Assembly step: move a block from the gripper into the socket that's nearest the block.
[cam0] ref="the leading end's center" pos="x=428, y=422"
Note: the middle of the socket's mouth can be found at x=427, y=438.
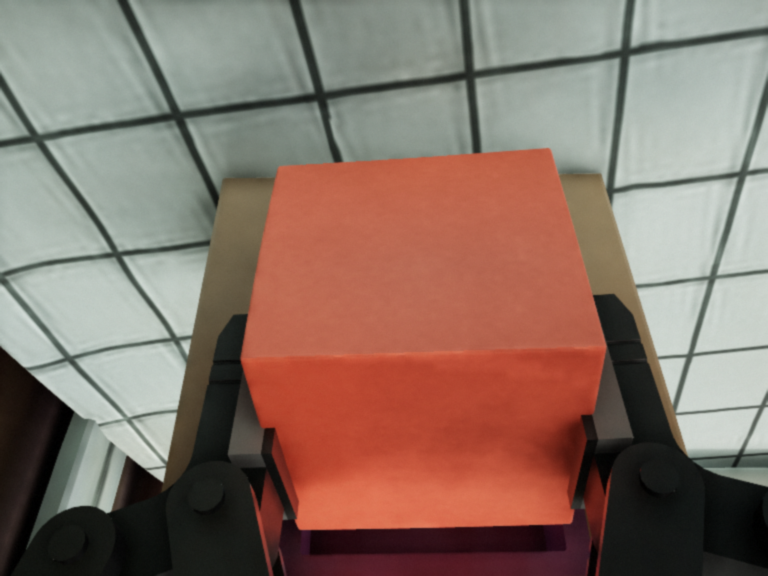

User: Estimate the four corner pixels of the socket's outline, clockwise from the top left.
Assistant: x=313, y=345, x=531, y=343, x=568, y=551, x=300, y=554
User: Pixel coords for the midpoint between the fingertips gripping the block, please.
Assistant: x=422, y=324
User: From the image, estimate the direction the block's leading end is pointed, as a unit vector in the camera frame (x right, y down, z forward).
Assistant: [0.09, 0.72, 0.69]
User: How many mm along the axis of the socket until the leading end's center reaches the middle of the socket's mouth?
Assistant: 5.8 mm
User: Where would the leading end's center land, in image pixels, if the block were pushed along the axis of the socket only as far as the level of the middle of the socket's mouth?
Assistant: x=427, y=435
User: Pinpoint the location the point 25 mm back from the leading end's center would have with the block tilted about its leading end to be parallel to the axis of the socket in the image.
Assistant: x=434, y=352
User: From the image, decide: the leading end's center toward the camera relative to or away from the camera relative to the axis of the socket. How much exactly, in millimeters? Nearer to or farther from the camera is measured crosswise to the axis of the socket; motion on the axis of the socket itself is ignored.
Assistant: away, 0.6 mm
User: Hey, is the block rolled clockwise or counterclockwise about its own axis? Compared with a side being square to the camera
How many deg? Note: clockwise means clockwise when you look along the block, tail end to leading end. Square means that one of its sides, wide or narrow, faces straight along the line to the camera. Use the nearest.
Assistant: clockwise, 1°
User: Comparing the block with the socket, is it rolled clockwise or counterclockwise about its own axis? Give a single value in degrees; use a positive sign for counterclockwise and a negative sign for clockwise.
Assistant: -1
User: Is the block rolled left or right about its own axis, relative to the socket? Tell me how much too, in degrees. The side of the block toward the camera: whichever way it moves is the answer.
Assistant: left, 1°
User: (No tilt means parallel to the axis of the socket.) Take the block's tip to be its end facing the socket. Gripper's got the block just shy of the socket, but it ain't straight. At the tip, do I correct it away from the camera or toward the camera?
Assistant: Away
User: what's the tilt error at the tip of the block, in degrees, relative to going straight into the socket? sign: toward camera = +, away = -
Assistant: +6°
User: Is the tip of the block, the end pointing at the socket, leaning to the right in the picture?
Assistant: Yes
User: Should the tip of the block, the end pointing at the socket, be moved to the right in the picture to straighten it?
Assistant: No
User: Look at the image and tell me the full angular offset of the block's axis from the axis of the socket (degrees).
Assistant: 8°
